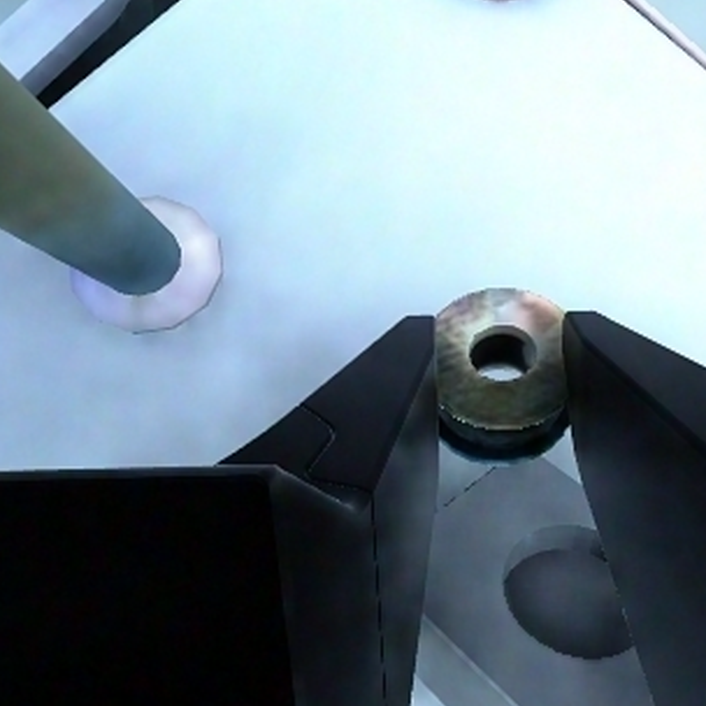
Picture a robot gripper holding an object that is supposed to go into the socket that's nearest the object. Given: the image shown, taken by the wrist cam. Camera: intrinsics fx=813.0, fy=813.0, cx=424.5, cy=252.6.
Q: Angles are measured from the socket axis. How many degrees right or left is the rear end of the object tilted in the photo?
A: 3° left.
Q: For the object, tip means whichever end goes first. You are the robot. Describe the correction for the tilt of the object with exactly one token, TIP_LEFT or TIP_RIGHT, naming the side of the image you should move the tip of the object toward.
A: TIP_LEFT
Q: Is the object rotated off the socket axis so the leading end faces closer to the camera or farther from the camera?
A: farther
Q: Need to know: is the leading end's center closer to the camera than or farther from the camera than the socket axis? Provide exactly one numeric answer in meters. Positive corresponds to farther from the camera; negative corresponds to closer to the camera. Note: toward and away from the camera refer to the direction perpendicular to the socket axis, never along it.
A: +0.0044
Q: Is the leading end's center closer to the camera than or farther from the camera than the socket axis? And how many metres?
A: 0.0044 m farther
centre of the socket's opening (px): (577, 586)
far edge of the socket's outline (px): (584, 526)
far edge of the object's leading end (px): (511, 332)
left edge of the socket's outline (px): (503, 568)
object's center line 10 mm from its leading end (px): (497, 359)
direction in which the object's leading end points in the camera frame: [0.09, 0.64, 0.77]
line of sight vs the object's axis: 30°
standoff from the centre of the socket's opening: 0.0332 m
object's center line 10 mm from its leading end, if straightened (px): (504, 343)
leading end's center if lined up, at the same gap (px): (611, 441)
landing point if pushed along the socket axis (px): (480, 540)
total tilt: 18°
